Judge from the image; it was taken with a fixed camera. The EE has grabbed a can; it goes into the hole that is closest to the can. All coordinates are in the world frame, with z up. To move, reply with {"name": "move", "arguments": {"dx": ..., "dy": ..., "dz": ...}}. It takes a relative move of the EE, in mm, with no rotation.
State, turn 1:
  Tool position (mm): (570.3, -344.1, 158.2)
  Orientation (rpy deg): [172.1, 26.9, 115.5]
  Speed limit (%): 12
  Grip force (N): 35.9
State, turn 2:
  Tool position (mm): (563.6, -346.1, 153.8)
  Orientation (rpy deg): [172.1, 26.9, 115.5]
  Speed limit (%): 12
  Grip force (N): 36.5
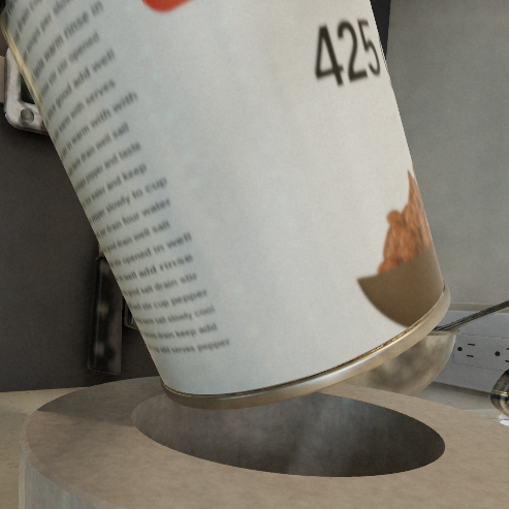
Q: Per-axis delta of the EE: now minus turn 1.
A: (-6.7, -2.0, -4.4)
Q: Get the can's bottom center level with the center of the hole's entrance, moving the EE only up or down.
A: {"name": "move", "arguments": {"dx": 0.0, "dy": 0.0, "dz": -21.9}}
